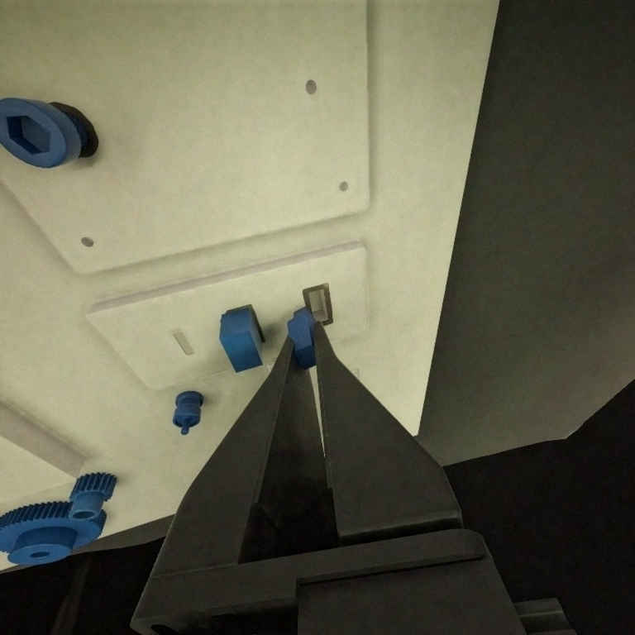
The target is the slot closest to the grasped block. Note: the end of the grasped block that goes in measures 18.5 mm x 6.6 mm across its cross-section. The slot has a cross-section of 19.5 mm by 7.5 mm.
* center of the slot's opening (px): (319, 307)
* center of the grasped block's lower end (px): (310, 324)
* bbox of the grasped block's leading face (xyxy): [293, 305, 325, 341]
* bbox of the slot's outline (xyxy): [308, 288, 328, 324]
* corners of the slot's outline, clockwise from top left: (308, 292), (323, 288), (328, 320), (314, 324)
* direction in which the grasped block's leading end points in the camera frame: [0.01, -0.49, 0.87]
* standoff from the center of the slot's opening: 5.3 mm
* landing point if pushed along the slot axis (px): (307, 317)

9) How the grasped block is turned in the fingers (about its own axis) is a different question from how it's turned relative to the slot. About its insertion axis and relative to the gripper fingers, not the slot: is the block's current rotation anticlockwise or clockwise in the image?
anticlockwise

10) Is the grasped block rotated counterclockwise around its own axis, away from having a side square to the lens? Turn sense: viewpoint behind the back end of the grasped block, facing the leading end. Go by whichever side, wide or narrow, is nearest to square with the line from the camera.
yes

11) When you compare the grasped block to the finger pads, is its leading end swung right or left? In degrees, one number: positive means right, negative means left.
+1.0

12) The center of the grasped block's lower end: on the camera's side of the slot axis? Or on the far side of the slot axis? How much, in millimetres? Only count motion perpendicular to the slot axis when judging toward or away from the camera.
far side, 3.1 mm

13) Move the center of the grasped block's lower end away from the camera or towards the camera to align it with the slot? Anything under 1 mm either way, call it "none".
towards

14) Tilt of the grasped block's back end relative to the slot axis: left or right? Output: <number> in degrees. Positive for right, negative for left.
-11.1

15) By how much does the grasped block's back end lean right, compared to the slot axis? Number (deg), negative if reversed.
-11.1

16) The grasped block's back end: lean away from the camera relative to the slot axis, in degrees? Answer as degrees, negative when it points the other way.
-12.0

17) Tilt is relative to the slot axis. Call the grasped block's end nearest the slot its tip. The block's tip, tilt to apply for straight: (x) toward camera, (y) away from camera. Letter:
x

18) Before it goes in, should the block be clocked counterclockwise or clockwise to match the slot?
clockwise
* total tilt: 16.3°
